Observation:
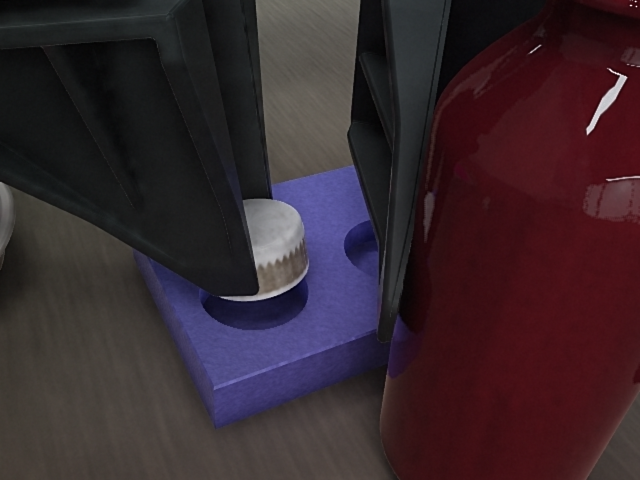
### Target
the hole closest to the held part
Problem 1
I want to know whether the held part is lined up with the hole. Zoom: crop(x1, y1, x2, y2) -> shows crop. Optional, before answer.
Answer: crop(180, 180, 370, 370)
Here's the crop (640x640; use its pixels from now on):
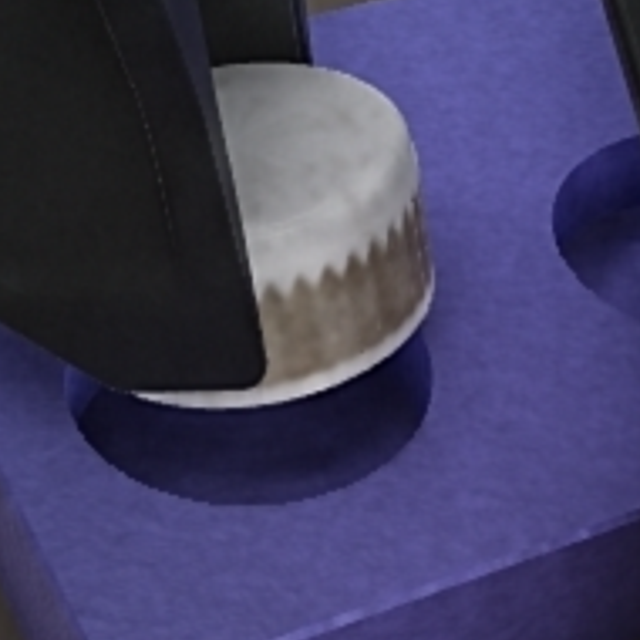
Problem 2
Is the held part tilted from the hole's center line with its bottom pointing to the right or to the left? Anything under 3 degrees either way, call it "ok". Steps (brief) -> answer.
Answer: Bottom at [254, 300]
10 mm back along its center line: [237, 199]
If it were straight, that would be at [255, 207]
The difference has a component of 18.1 px to the left
At about 12.39 px/mm, that's 18.1 / 12.39 = 1.5 mm
Its tail end leans asin(1.5 / 10) = 9° that way, so its bottom points to the right
So: Right
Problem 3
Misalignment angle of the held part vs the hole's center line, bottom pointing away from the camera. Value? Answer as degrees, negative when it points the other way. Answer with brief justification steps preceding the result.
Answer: Bottom at [254, 300]
10 mm back along its center line: [237, 199]
If it were straight, that would be at [255, 207]
The difference has a component of 10.0 px further from the camera
At about 7.78 px/mm, that's 10.0 / 7.78 = 1.3 mm
Its tail end leans asin(1.3 / 10) = 7° that way, so its bottom points nearer to the camera
So: -7
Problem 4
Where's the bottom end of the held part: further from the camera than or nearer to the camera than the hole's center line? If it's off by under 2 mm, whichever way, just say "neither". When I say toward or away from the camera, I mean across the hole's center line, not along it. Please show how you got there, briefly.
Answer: Bottom at [254, 300], hole at [250, 372]
Gap along the axis ≈ 5.9 mm
Pushed straight in, it lands at [254, 352]
Its miss has a component of 20.1 px further from the camera
Scale that way ≈ 8.07 px/mm
Offset = 20.1 / 8.07 = 2.5 mm
So: Further
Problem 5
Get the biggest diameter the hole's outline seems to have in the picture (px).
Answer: 367
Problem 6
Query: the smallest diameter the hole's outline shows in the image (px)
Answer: 250
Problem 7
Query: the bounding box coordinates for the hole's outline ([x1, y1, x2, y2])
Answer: [65, 254, 432, 505]
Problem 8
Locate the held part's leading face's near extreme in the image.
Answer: [251, 409]
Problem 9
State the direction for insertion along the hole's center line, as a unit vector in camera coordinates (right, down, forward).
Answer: [-0.06, 0.78, 0.63]
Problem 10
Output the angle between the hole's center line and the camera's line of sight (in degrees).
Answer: 47
